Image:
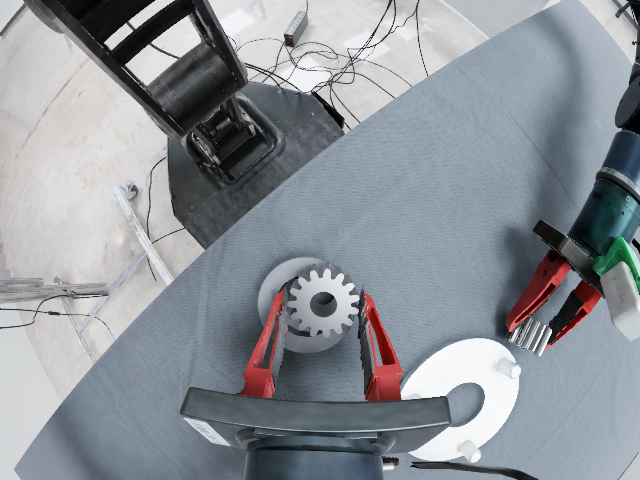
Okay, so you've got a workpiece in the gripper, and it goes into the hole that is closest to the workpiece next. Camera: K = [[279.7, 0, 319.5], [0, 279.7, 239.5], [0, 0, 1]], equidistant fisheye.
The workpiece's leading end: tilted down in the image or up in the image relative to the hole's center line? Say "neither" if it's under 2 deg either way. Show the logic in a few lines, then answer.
Leading end at (323, 293)
20 mm back along its center line: (323, 302)
If it were straight, that would be at (323, 297)
The difference has a component of 4.6 px down in the image
At about 1.66 px/mm, that's 4.6 / 1.66 = 2.8 mm
Its tail end leans asin(2.8 / 20) = 8° that way, so its leading end points up in the image
So: Up
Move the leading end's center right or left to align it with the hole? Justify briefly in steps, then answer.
Leading end at (323, 293), hole at (306, 306)
Gap along the axis ≈ 6.5 mm
Pushed straight in, it lands at (323, 292)
Its miss has a component of 17.5 px right
Scale that way ≈ 1.46 px/mm
Offset = 17.5 / 1.46 = 12.0 mm
So: Left
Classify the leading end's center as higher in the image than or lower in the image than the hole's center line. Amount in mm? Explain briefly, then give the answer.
Leading end at (323, 293), hole at (306, 306)
Gap along the axis ≈ 6.5 mm
Pushed straight in, it lands at (323, 292)
Its miss has a component of 14.1 px up in the image
Scale that way ≈ 1.43 px/mm
Offset = 14.1 / 1.43 = 9.9 mm
So: 9.9 mm higher
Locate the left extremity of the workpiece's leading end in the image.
(291, 293)
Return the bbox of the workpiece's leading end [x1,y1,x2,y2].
[291, 262, 354, 323]
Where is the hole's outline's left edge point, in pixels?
(274, 306)
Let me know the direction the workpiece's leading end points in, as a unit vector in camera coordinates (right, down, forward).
[0.01, -0.06, 1.00]
